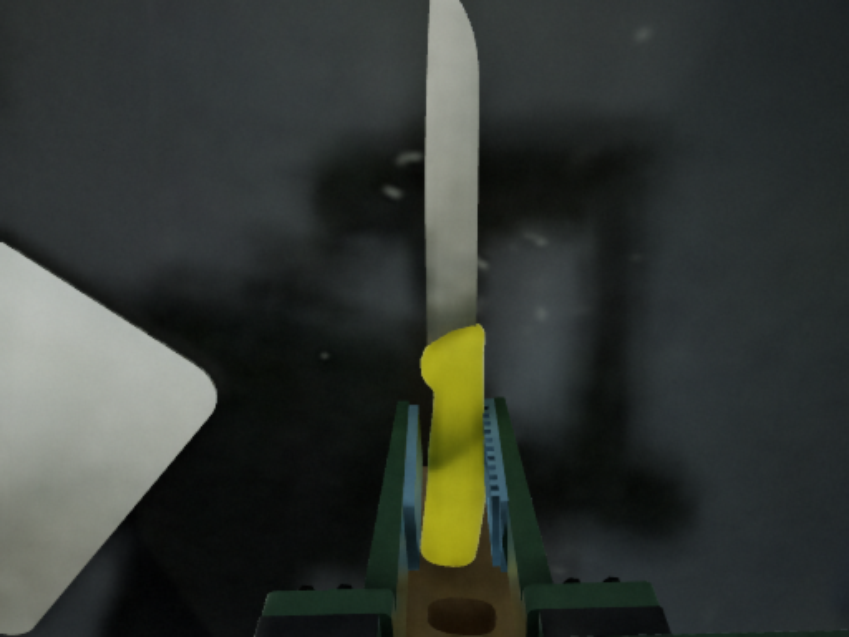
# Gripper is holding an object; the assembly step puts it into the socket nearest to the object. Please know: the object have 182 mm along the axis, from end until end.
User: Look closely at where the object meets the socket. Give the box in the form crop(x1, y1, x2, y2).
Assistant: crop(300, 307, 630, 637)
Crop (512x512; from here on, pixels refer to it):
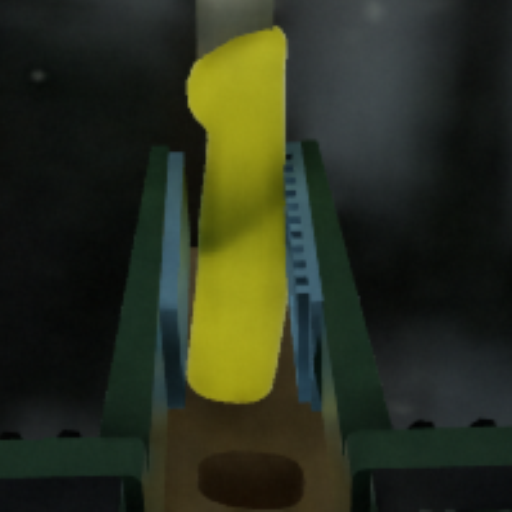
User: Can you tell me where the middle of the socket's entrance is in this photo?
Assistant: [250, 479]
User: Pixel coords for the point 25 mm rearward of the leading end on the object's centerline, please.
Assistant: [236, 311]
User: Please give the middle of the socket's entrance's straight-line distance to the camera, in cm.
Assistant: 24.9 cm
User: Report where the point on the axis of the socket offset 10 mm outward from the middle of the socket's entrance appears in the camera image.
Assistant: [252, 448]
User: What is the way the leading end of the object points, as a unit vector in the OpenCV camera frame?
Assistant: [-0.01, 0.88, 0.47]
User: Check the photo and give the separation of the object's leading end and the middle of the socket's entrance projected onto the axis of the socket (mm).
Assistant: 11.1
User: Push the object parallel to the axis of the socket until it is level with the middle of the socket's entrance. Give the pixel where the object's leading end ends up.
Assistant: [231, 428]
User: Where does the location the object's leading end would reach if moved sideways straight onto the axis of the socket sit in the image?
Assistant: [252, 444]
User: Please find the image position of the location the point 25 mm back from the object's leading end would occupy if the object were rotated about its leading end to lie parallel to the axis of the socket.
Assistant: [236, 312]
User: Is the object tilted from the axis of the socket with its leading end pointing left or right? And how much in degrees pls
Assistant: 0°
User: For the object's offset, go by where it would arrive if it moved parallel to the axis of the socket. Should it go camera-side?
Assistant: Yes.
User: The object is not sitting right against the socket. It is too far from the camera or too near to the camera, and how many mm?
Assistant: Too far from the camera, by 13.0 mm.
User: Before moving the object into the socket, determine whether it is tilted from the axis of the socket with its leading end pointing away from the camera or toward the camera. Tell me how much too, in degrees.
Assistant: 0°
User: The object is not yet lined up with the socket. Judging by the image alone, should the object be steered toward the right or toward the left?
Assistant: Toward the right
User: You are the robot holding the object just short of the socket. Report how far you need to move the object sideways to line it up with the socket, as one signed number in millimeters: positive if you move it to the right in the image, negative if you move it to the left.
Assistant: +5.0 mm
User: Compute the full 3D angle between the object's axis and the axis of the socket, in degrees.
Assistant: 0
